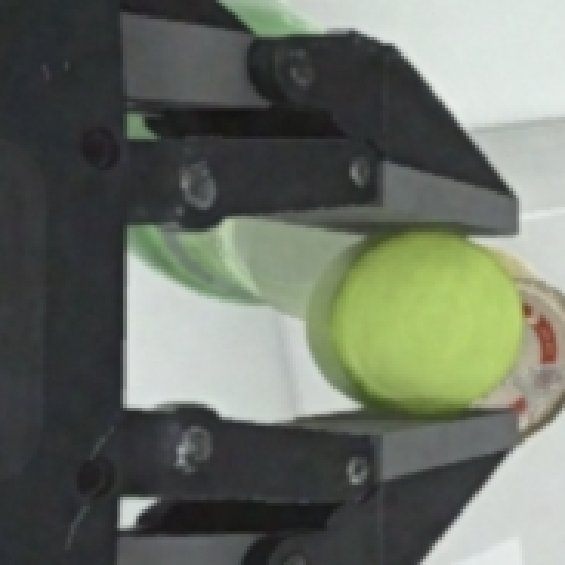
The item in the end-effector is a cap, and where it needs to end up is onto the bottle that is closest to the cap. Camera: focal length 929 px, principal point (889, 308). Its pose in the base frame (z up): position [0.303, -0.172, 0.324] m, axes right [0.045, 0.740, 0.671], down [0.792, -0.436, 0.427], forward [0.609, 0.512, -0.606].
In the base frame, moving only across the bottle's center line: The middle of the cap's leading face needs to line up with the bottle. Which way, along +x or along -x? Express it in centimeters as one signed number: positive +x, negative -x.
-0.2

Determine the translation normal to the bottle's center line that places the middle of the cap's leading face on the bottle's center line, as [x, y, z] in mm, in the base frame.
[-1.6, -3.3, 0.0]

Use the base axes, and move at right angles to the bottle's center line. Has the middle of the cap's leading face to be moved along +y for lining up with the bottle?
no

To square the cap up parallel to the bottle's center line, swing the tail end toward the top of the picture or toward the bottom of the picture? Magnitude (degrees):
23.6 degrees down

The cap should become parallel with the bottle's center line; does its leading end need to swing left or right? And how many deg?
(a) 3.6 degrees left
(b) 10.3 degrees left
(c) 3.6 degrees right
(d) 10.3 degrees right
d

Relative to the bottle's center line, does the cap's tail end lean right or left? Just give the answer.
right

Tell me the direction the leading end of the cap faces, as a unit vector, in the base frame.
[0.39, -0.20, -0.90]

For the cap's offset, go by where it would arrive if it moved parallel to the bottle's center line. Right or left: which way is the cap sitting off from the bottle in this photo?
right
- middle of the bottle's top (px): (332, 258)
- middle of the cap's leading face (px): (406, 322)
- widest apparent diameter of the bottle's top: 163 px
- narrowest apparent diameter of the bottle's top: 130 px
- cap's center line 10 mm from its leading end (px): (431, 322)
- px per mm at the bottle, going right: 6.3
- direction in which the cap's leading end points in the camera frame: [-0.74, 0.01, 0.68]
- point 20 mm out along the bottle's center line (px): (369, 305)
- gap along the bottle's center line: 2.7 cm
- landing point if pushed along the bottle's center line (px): (354, 258)
